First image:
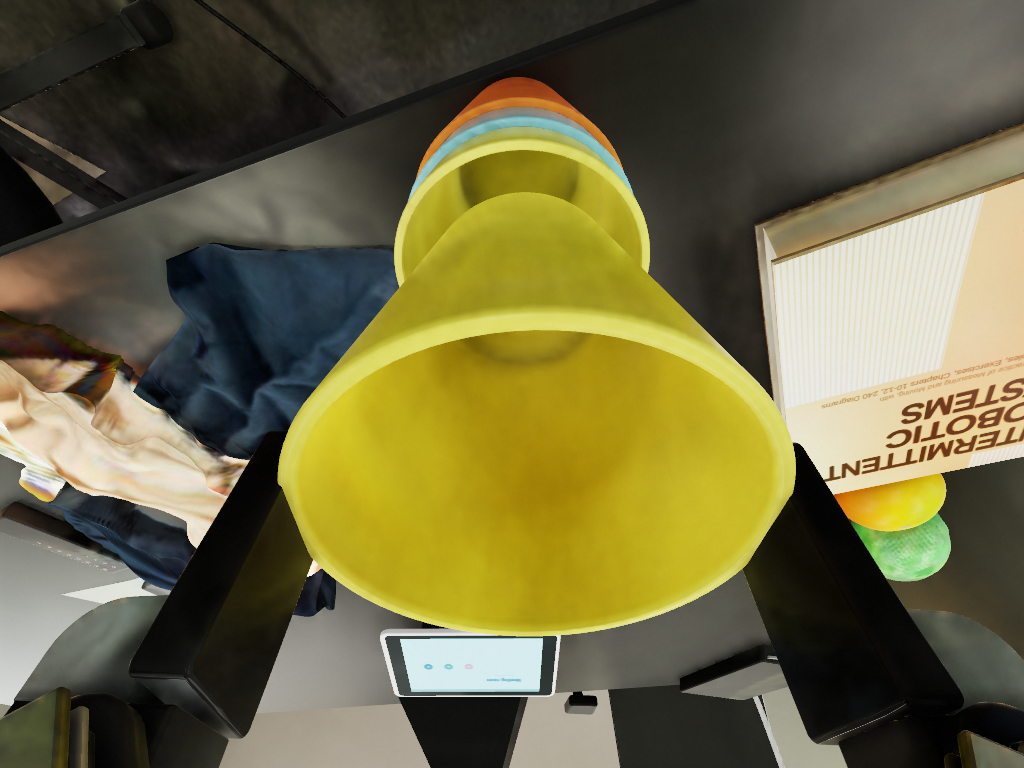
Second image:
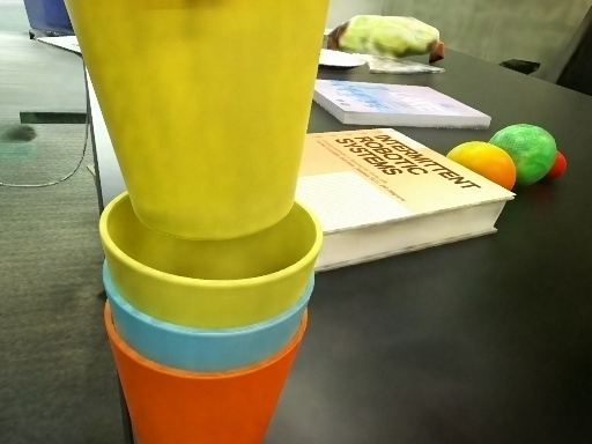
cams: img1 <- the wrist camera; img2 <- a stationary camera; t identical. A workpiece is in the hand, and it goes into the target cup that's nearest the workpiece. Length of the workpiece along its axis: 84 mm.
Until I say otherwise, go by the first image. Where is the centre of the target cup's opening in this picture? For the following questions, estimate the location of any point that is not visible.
[521, 275]
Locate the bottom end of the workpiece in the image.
[523, 286]
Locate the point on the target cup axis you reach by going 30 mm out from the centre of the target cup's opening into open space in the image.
[523, 337]
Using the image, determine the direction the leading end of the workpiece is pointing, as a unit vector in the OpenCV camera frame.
[0.00, -0.62, 0.78]
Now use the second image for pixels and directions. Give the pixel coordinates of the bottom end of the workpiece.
[215, 202]
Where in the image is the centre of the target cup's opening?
[215, 219]
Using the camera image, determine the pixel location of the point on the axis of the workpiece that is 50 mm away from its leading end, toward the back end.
[205, 57]
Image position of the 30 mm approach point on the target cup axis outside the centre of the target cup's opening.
[221, 140]
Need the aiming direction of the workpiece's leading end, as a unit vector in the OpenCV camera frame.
[-0.02, 0.87, 0.49]
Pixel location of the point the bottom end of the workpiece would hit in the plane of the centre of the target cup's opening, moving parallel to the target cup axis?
[214, 218]
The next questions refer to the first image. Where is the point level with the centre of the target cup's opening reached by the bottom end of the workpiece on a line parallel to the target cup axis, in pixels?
[523, 274]
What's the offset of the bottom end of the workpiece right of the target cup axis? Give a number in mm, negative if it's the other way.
0.5
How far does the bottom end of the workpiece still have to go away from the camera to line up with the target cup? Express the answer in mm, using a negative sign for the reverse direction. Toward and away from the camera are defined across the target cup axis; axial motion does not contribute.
0.4
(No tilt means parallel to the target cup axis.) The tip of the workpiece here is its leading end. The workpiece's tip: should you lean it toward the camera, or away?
toward
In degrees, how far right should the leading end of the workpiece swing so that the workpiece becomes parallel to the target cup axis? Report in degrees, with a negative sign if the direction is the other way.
0
